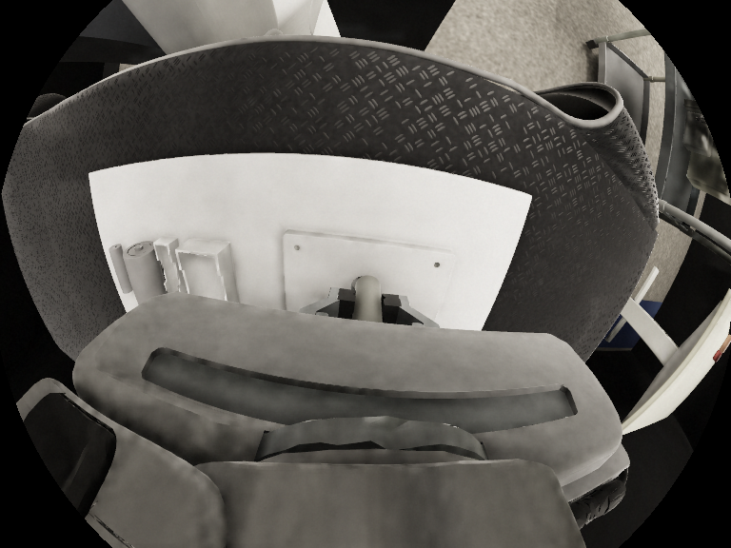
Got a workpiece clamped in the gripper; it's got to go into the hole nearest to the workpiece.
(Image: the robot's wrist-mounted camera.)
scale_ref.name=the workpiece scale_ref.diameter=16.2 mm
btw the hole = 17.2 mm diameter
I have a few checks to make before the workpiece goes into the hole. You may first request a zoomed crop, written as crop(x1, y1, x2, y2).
crop(310, 240, 410, 340)
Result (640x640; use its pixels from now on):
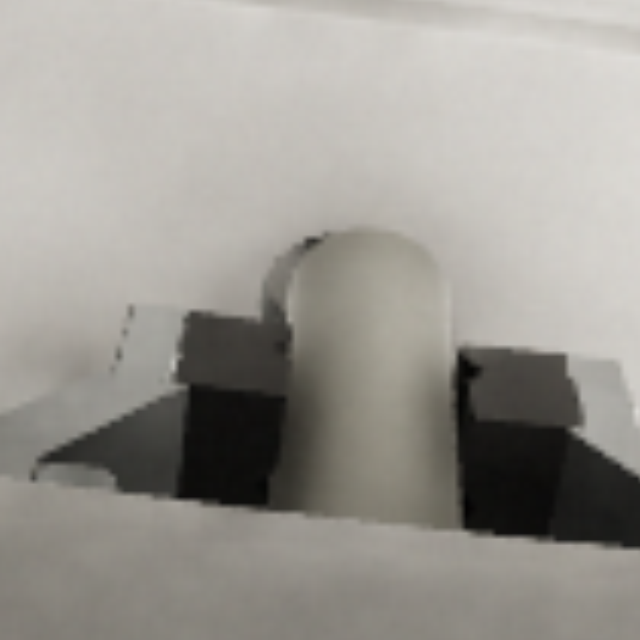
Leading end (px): (368, 294)
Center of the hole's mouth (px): (343, 306)
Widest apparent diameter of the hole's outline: 167 px
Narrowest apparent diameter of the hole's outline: 139 px
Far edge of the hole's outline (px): (339, 374)
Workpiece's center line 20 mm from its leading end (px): (366, 408)
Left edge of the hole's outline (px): (259, 301)
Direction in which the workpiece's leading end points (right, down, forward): [0.02, -0.48, 0.87]
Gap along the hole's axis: 2.7 mm
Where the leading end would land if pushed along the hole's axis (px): (369, 280)
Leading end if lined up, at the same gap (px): (342, 320)

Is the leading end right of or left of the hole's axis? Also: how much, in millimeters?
2.6 mm right

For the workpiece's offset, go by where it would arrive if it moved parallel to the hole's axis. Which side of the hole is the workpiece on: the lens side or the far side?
the lens side

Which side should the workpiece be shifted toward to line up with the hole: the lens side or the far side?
the far side

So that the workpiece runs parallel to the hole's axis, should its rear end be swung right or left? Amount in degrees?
1° left
